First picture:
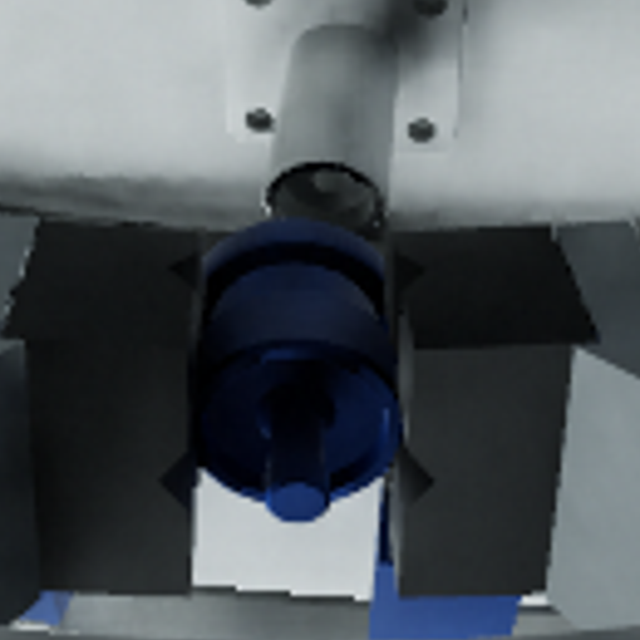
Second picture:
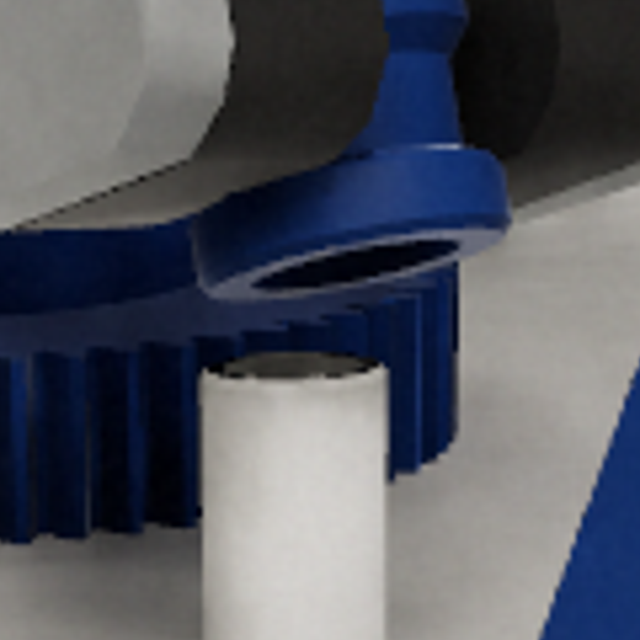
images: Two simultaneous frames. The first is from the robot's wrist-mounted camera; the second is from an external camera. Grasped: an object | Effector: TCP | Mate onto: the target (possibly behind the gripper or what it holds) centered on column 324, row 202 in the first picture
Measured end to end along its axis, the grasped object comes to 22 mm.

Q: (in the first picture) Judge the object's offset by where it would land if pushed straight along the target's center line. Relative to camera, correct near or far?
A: Near
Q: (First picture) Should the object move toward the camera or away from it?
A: toward
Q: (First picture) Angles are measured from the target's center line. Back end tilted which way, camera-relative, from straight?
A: Toward the camera.
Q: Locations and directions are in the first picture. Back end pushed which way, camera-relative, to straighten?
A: Away from the camera.
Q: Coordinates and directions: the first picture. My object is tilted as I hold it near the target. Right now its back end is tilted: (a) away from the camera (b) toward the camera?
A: b
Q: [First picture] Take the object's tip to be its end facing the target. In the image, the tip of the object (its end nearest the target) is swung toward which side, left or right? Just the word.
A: left
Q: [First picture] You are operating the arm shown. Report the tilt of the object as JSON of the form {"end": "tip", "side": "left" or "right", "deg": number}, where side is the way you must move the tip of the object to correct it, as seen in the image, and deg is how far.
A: {"end": "tip", "side": "right", "deg": 5}
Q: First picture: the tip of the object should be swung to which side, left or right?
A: right
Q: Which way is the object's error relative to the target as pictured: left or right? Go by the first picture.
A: Left
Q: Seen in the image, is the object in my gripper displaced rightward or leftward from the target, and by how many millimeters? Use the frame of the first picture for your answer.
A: Leftward, 1.1 mm
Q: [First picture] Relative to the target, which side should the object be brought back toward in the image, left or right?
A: Right
